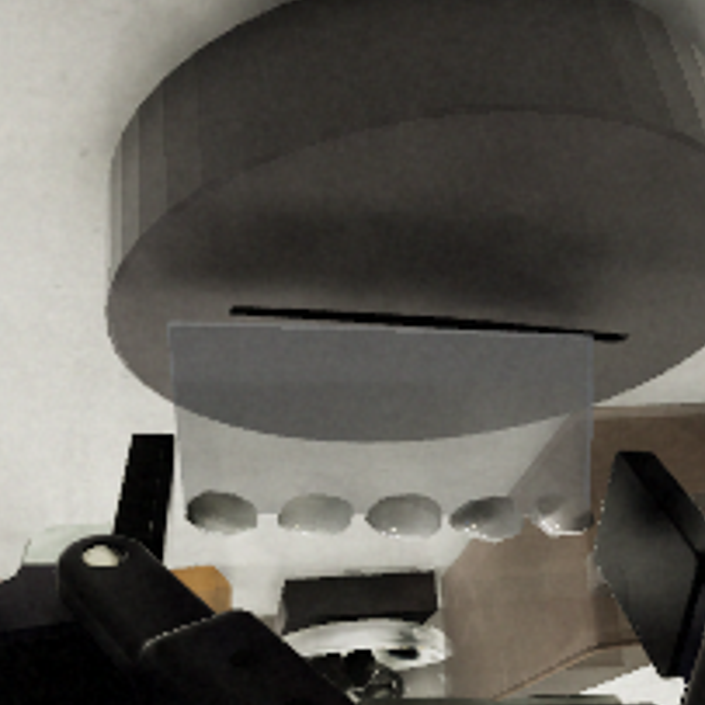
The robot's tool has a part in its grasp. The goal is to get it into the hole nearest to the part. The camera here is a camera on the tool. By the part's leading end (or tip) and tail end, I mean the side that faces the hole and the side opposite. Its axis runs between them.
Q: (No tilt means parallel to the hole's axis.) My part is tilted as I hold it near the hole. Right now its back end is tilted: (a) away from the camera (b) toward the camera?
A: a

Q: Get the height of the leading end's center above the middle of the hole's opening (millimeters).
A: 3.8

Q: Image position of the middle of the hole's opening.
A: (445, 323)

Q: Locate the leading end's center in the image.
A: (395, 327)

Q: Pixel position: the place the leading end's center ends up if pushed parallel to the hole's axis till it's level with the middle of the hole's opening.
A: (392, 307)

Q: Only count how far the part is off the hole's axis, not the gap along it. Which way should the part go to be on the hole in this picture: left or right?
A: right

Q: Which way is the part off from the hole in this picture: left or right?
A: left

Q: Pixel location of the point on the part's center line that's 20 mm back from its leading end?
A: (404, 445)

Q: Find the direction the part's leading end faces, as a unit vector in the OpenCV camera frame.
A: [-0.02, -0.97, 0.23]

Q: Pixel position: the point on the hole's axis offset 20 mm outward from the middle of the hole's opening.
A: (461, 429)

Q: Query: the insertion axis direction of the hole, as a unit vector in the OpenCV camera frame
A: [-0.03, -0.93, 0.37]

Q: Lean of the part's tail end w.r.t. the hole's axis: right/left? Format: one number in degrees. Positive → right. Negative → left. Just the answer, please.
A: -2

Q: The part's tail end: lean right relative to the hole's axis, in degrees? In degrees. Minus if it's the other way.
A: -2

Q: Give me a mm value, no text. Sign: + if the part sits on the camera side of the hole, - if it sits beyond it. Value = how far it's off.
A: 8.6

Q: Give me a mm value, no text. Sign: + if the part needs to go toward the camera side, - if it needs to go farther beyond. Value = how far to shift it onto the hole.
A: -8.6

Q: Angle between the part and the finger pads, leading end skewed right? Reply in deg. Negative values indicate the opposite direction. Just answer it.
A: -4
